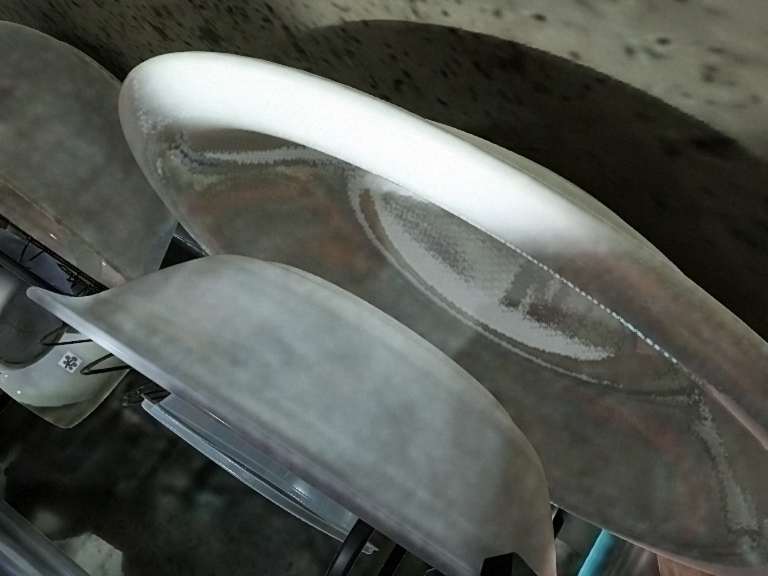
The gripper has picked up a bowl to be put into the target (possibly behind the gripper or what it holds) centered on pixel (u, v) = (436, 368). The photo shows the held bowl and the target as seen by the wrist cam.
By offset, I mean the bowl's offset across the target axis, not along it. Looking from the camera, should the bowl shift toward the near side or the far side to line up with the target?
Near side
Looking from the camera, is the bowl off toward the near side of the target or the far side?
Far side
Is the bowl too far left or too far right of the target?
left
